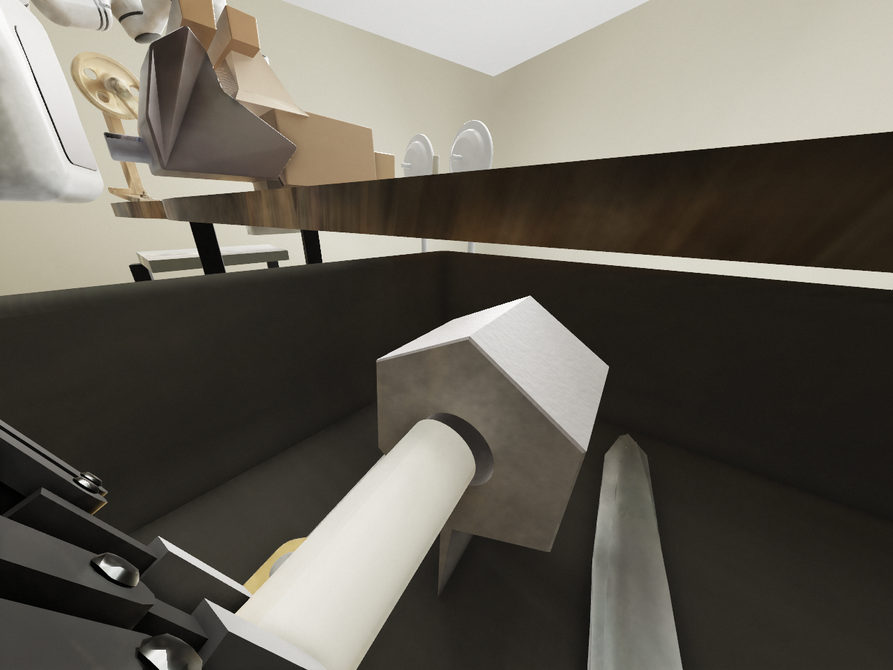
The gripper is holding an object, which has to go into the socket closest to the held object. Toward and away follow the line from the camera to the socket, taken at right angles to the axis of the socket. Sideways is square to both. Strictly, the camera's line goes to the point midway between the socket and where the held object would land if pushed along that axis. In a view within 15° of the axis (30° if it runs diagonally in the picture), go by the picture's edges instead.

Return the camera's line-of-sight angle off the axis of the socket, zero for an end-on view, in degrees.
51

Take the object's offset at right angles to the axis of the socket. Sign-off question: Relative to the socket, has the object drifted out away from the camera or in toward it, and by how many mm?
In toward the camera, 1 mm

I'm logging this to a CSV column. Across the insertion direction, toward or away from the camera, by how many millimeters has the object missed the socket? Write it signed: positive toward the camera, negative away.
1

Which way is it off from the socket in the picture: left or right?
Left

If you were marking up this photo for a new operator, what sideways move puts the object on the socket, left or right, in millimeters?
Right, 2 mm

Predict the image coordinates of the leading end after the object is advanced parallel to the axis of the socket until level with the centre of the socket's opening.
(451, 440)

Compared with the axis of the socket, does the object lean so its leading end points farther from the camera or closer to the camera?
Closer

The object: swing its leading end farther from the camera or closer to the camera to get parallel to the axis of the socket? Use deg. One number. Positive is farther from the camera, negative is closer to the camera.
3

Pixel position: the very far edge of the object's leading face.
(429, 466)

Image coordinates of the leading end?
(442, 450)

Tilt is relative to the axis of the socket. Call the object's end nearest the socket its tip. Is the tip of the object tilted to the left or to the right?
The tip is tilted to the left.

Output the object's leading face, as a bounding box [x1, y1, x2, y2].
[412, 419, 476, 481]

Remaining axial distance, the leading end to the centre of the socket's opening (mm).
4 mm

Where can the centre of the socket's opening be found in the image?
(455, 449)

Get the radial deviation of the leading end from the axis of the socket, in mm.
2
